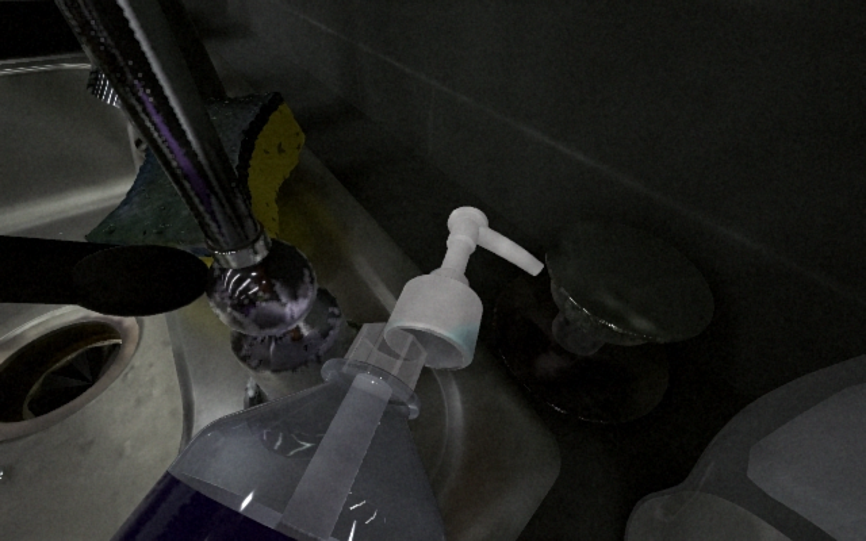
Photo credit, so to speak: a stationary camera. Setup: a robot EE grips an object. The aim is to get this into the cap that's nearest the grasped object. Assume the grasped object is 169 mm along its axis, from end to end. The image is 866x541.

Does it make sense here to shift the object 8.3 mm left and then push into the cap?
Not yet. That move goes the wrong way. Swing the object's tail end 3° right and 5° farther from the camera, pivoting on its leading end. Move the object 8.3 mm right. Then slide it straight in.
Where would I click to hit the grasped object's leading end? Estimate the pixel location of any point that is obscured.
[393, 344]
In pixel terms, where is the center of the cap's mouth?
[426, 348]
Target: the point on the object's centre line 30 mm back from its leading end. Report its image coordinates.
[329, 478]
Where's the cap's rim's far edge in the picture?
[419, 361]
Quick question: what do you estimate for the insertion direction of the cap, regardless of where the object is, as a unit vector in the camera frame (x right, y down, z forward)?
[0.29, -0.75, 0.60]
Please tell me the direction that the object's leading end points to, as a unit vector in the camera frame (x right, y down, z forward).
[0.31, -0.68, 0.67]
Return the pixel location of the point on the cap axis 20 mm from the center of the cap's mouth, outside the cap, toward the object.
[398, 431]
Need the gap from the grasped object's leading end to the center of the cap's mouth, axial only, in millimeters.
2.1 mm
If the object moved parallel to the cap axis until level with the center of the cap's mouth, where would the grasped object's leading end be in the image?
[396, 337]
